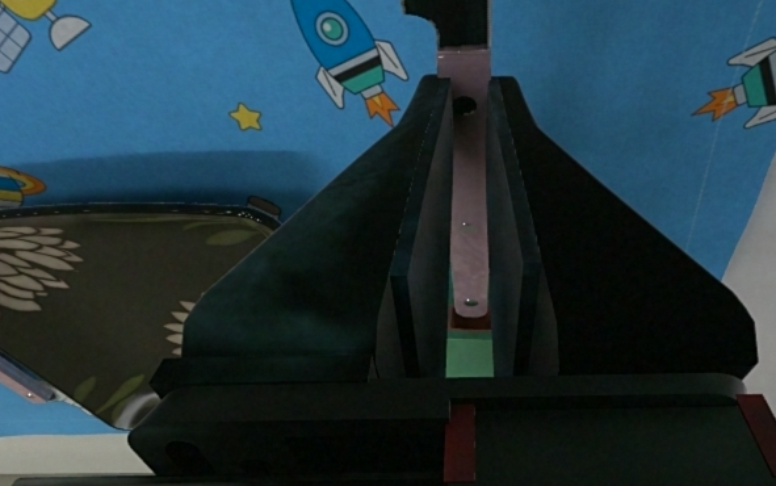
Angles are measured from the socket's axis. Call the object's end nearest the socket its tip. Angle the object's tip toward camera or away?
toward
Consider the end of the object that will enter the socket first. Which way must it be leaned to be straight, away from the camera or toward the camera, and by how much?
Toward the camera, 8°
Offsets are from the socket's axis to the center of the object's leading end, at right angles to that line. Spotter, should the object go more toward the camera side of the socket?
Yes
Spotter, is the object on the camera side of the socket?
No
